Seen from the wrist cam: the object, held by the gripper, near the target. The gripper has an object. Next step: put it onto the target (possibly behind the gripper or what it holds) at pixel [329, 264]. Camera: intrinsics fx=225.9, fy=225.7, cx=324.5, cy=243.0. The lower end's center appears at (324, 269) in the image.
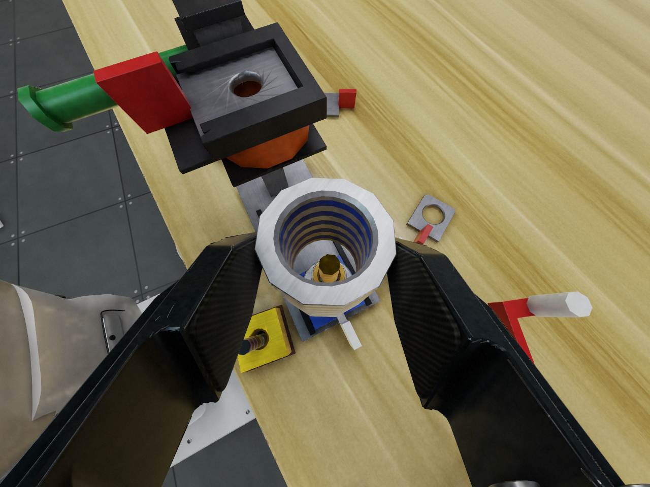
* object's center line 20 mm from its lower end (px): (325, 257)
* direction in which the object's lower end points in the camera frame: [-0.01, 0.38, 0.93]
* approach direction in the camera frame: [0.00, 0.30, 0.95]
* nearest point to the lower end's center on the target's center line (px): (329, 262)
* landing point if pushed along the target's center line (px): (324, 271)
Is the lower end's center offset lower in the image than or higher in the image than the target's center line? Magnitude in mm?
4 mm lower
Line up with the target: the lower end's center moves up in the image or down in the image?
up
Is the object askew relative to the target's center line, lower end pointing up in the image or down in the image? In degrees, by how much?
4° down
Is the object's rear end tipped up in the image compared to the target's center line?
yes
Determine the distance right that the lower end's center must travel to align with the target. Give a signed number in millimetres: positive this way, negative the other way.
3
